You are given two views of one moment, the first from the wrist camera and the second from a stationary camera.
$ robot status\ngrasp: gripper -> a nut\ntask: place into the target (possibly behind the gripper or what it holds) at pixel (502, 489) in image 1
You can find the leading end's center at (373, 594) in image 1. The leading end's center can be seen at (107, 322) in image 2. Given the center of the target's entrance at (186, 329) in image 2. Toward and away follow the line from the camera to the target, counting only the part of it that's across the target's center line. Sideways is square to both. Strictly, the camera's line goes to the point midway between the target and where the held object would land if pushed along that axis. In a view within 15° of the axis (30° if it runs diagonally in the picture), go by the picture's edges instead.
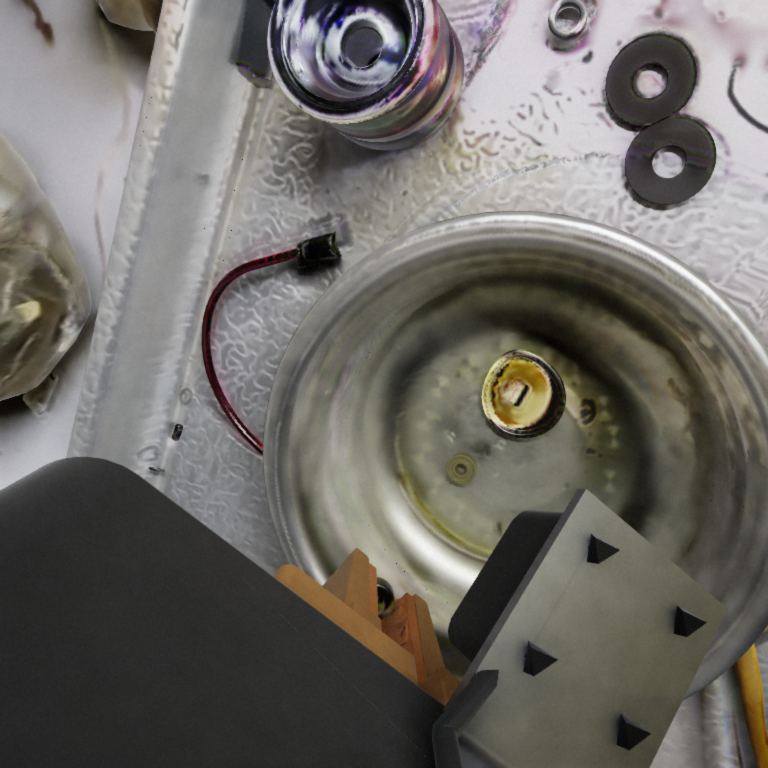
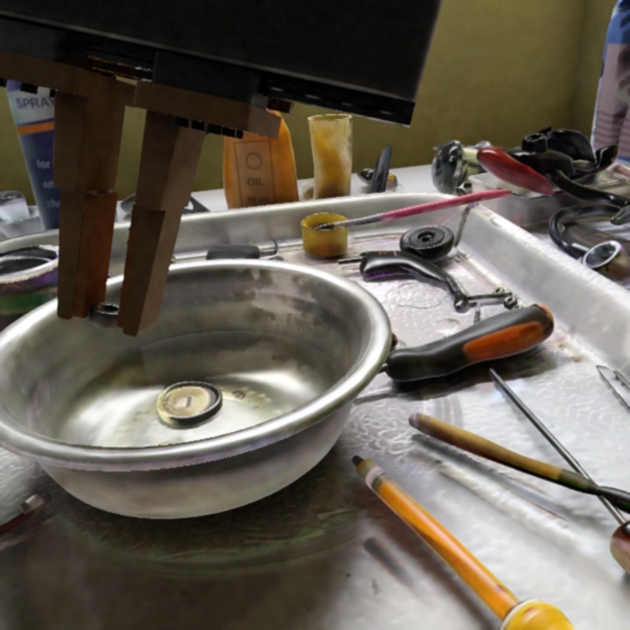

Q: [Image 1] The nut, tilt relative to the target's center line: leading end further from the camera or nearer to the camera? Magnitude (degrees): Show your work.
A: Leading end at (373, 594)
10 mm back along its center line: (373, 615)
If it were straight, that would be at (360, 614)
The difference has a component of 4.8 px nearer to the camera
At about 3.59 px/mm, that's 4.8 / 3.59 = 1.3 mm
Its tail end leans asin(1.3 / 10) = 7° that way, so its leading end points further from the camera
=> Further, 7°
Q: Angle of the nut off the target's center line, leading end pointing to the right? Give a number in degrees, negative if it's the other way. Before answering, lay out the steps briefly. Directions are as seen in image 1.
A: Leading end at (373, 594)
10 mm back along its center line: (373, 615)
If it were straight, that would be at (360, 614)
The difference has a component of 11.7 px to the right
At about 4.23 px/mm, that's 11.7 / 4.23 = 2.8 mm
Its tail end leans asin(2.8 / 10) = 16° that way, so its leading end points to the left
=> -16
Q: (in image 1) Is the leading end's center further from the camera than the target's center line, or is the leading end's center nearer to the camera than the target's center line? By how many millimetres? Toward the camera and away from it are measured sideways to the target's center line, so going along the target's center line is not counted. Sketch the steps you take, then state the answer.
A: Image 1: leading end at (373, 594), target at (502, 489)
Image 2: leading end at (107, 322), target at (186, 329)
Let g be the gap along the axis, d the offset away from image 1's camera, and s the offset to the right in image 1
s ≈ -16.1 mm
In image 1 it looks 37.0 mm out along the axis: 0.36 g + 0.93 d + 0.12 s = 37.0
In image 2 it looks 5.7 mm out along the axis: 0.9 g - 0.43 d - 0.07 s = 5.7
Solving: g = 21.2 mm, d = 33.7 mm
=> Further, 33.7 mm
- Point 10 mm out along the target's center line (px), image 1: (497, 502)
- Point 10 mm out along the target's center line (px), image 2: (182, 303)
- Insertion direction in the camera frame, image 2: [0.06, 0.90, 0.44]
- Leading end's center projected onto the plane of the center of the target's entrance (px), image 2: (122, 385)
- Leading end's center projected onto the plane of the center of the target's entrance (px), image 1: (397, 558)
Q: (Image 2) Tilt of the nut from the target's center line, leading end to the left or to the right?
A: Left
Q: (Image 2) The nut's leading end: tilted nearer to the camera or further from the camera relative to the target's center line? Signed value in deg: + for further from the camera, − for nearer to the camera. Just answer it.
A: -4
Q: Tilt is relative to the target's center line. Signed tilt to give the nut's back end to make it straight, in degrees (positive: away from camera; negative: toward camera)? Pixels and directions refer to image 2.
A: -4°
